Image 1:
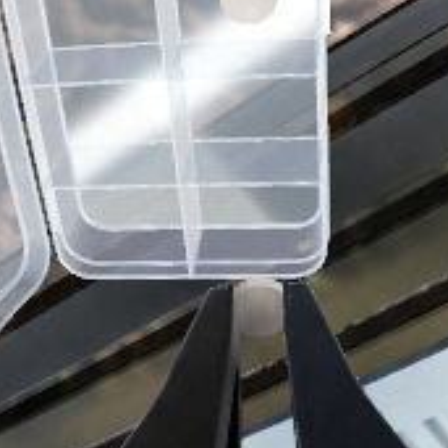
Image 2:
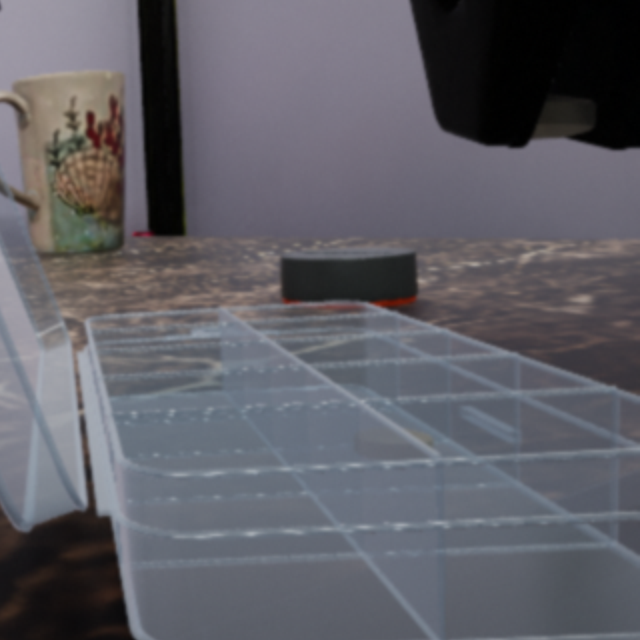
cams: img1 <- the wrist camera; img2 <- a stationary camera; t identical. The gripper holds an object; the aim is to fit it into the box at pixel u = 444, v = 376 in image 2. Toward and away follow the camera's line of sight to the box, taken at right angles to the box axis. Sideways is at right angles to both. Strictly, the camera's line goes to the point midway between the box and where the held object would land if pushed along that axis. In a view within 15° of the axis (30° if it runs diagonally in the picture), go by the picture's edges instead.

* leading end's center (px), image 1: (259, 298)
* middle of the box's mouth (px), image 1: (247, 132)
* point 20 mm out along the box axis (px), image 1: (239, 183)
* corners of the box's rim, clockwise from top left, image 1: (168, 81), (319, 76), (321, 181), (180, 184)
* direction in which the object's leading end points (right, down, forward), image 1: [0.00, -0.59, 0.81]
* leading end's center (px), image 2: (533, 139)
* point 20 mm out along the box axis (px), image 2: (441, 230)
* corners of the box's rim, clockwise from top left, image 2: (309, 366), (514, 355), (610, 388), (360, 401)
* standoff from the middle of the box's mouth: 30.9 mm
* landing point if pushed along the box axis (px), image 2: (537, 405)
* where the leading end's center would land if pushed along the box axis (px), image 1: (267, 206)
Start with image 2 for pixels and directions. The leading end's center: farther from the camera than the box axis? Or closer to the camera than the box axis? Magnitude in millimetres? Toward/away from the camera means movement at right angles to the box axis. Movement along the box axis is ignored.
closer, 15.3 mm
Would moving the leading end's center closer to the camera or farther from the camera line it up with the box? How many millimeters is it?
farther, 15.3 mm
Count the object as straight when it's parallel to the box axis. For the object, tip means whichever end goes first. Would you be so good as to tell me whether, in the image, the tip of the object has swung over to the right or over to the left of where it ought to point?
It has swung 4° over to the left.
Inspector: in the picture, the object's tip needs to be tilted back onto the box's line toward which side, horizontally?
Right
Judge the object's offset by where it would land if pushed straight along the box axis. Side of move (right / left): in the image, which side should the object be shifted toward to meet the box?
Left
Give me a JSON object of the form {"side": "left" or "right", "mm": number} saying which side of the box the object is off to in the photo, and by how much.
{"side": "right", "mm": 10.3}
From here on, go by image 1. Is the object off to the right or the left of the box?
It's off to the right.
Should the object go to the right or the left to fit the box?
It should go to the left.
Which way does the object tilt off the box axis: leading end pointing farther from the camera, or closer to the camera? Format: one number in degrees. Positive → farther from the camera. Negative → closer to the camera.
1
